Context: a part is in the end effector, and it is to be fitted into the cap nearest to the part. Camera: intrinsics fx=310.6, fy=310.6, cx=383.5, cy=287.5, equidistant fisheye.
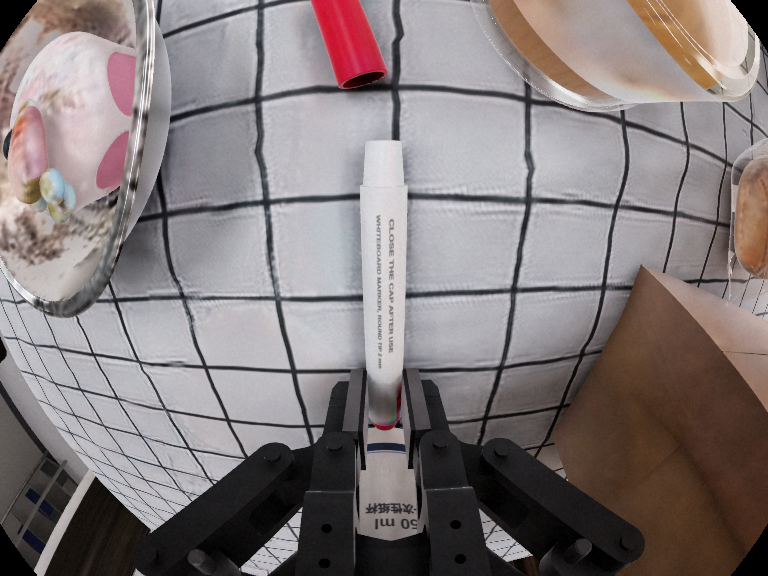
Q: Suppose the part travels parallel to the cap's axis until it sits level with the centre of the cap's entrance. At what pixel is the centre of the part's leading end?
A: (362, 79)
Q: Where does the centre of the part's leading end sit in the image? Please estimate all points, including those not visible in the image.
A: (383, 141)
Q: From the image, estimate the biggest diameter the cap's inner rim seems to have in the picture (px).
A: 44
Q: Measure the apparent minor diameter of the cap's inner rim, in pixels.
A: 10
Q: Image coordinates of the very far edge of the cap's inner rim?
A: (365, 84)
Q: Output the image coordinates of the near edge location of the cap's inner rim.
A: (361, 74)
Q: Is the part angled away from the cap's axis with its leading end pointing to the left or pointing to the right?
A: right
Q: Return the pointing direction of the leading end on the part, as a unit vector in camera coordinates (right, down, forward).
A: [0.00, -0.91, -0.41]
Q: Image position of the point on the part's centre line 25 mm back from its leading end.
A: (383, 218)
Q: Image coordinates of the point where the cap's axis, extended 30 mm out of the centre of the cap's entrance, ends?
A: (392, 167)
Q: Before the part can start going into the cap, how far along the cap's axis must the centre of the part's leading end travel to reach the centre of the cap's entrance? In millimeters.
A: 21.1 mm
